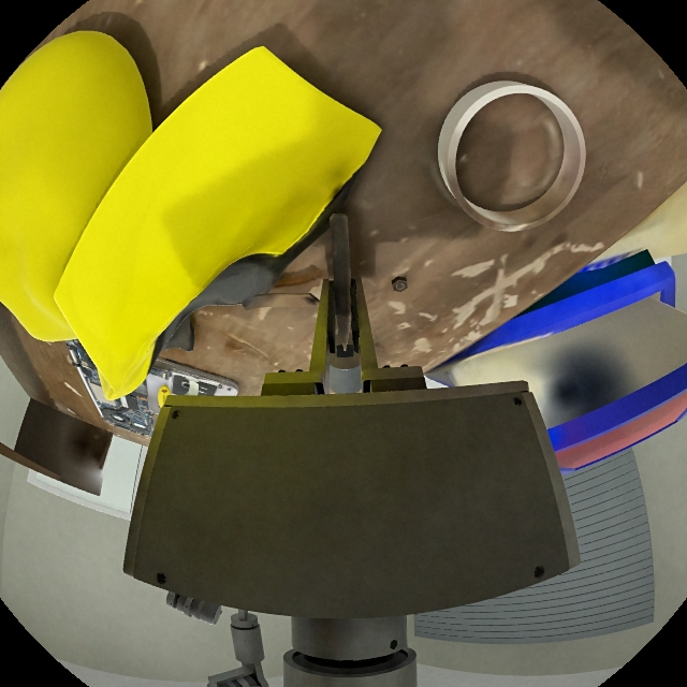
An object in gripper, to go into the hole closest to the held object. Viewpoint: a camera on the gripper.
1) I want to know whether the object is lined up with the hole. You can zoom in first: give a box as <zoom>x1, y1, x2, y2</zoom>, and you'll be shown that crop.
<zoom>290, 290, 400, 400</zoom>
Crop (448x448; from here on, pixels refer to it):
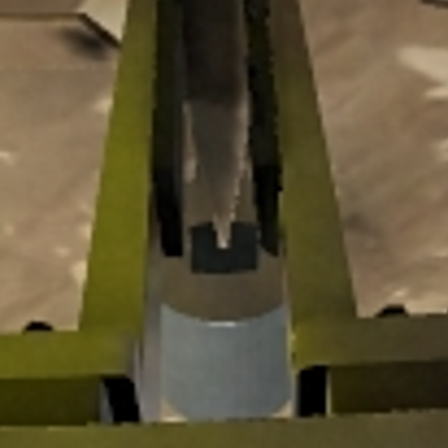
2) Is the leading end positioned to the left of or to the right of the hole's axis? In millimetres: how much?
right, 1 mm
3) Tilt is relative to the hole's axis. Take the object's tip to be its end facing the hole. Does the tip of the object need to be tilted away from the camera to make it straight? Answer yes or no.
yes
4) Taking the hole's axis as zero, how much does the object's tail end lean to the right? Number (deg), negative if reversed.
-1
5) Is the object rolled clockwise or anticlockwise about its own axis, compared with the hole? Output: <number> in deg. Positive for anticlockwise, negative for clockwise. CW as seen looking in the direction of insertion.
-12
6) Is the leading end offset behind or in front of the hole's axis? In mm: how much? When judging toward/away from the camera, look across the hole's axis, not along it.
0 mm
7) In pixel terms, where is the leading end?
(227, 232)
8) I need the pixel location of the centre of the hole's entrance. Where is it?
(224, 246)
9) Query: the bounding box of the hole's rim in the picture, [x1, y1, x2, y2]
[188, 219, 261, 273]
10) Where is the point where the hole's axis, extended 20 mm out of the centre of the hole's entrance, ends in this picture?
(222, 183)
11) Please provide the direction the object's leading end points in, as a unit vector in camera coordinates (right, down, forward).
[0.04, 0.71, 0.70]
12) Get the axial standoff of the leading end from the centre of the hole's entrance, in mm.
5 mm
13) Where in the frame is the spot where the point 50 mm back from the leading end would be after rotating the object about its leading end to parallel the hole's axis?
(222, 50)
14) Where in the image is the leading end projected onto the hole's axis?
(224, 231)
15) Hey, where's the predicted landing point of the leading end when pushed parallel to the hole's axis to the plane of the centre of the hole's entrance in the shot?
(227, 247)
